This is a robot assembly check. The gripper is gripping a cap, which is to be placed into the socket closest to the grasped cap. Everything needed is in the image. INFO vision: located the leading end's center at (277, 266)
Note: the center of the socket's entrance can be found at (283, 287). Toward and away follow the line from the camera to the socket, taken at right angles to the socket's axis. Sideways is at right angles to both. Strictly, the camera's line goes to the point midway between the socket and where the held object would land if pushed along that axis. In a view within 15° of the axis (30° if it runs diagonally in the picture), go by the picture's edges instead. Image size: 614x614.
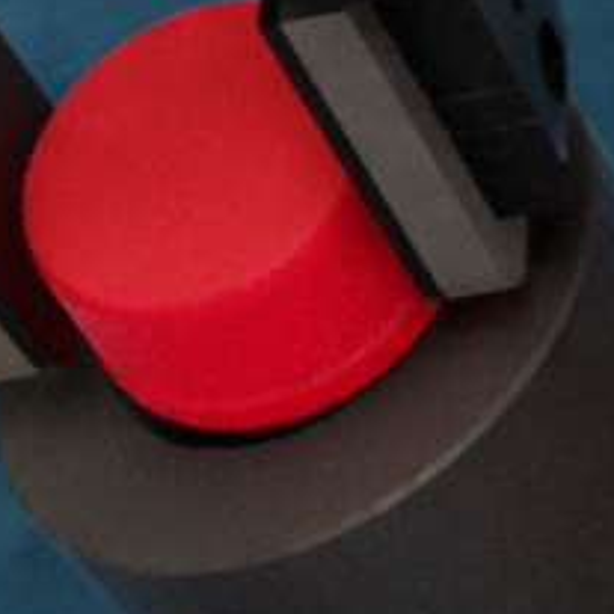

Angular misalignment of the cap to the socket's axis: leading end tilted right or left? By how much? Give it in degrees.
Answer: Left, 3 deg
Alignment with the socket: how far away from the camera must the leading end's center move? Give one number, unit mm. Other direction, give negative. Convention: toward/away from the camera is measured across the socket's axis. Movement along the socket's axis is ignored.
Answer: 1.4
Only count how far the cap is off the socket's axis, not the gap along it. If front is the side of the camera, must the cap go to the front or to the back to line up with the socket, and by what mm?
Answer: To the back, 1.4 mm.
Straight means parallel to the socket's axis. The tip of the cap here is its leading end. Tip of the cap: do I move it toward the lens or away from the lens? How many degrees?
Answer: Toward the lens, 8°
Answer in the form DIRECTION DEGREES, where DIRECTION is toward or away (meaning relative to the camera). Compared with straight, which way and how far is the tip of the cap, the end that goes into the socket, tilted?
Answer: away 8
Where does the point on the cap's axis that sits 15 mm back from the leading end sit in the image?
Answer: (205, 157)
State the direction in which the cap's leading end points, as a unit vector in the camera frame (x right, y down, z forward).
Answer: [0.42, 0.54, 0.73]
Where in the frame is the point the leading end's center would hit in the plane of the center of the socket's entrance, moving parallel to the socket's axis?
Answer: (296, 290)
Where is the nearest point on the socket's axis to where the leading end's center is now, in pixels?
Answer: (263, 262)
